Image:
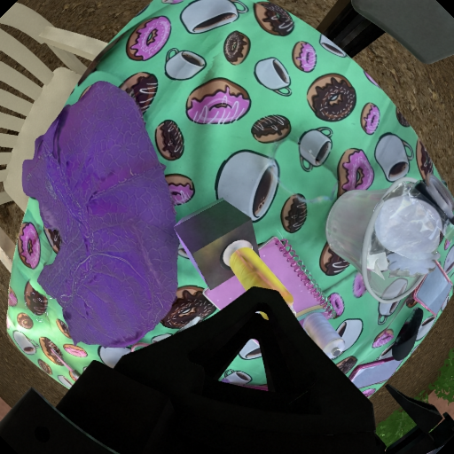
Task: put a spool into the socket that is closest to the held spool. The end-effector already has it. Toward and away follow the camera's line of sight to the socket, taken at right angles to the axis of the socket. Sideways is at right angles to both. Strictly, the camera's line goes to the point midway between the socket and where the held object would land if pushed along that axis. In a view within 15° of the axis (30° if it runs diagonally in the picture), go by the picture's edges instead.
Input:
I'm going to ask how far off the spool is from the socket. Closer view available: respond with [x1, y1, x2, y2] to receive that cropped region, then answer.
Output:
[190, 200, 290, 300]
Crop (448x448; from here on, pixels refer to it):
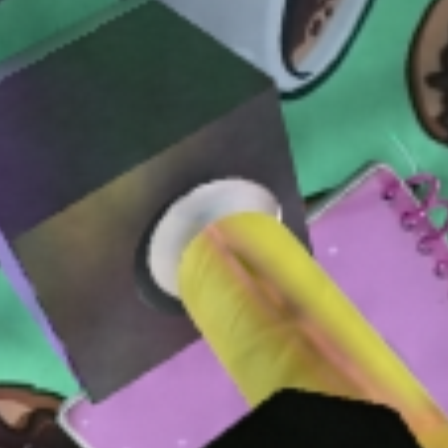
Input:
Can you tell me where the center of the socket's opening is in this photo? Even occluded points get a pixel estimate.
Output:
[204, 248]
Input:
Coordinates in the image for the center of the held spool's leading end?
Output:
[215, 239]
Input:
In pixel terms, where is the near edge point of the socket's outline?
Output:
[162, 207]
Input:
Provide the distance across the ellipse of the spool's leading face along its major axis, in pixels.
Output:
144 px
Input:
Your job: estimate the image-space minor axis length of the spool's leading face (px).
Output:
108 px
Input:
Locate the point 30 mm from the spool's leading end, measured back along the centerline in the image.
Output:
[303, 358]
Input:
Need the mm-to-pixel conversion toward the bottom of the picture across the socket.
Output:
6.0
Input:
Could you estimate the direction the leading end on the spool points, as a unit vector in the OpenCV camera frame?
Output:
[-0.36, -0.44, 0.82]
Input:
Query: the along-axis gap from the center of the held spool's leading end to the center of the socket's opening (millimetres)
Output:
5.8 mm
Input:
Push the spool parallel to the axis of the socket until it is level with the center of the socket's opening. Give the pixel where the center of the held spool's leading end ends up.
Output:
[196, 221]
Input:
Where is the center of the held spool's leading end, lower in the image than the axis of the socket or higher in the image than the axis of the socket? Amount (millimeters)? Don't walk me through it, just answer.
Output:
Higher, 2.2 mm
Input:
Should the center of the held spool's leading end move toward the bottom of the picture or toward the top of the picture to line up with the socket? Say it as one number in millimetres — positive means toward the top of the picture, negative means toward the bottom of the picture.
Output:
-2.2
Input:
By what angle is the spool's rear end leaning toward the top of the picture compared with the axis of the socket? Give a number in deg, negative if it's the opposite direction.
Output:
-6
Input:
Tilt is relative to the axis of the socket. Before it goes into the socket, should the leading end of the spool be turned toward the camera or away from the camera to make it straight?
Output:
toward
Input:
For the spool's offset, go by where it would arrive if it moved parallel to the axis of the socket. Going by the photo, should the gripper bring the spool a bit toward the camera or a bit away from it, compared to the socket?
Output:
A bit away from the camera, 5.9 mm.
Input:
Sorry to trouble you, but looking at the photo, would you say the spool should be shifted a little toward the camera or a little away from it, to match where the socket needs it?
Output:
away
